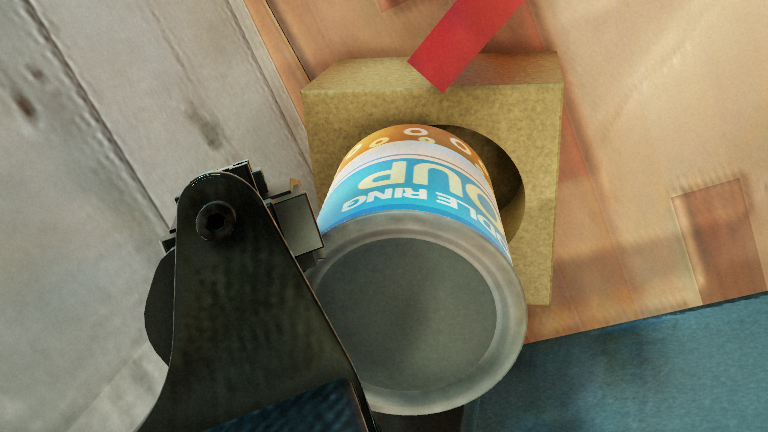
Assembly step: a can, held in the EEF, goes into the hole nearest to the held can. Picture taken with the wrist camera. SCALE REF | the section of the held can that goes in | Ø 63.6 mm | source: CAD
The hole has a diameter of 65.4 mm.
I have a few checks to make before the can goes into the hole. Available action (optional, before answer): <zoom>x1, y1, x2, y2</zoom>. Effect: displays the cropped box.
<zoom>220, 12, 640, 432</zoom>
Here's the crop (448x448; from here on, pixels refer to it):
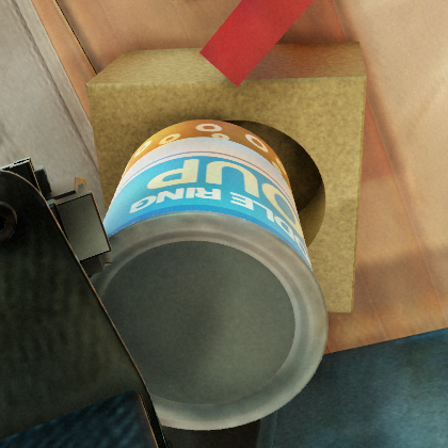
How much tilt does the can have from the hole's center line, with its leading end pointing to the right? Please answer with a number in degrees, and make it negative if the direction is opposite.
-7
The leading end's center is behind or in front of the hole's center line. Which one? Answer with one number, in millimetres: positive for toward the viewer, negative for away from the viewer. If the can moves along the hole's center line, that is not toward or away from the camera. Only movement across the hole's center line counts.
0.3
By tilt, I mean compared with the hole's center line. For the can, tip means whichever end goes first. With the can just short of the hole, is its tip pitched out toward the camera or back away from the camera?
Back away from the camera
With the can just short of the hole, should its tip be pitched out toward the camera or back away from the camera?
Out toward the camera
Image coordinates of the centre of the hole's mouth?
(238, 201)
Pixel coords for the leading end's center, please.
(204, 202)
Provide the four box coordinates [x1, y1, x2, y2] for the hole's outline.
[156, 120, 325, 273]
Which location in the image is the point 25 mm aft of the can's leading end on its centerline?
(202, 232)
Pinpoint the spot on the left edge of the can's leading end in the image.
(121, 179)
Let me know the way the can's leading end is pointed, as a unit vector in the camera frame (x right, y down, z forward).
[0.07, -0.42, 0.90]
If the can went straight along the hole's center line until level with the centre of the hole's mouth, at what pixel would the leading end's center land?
(209, 191)
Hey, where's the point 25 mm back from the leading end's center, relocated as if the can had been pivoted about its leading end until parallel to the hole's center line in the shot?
(191, 235)
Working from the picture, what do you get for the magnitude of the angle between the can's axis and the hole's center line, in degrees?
9
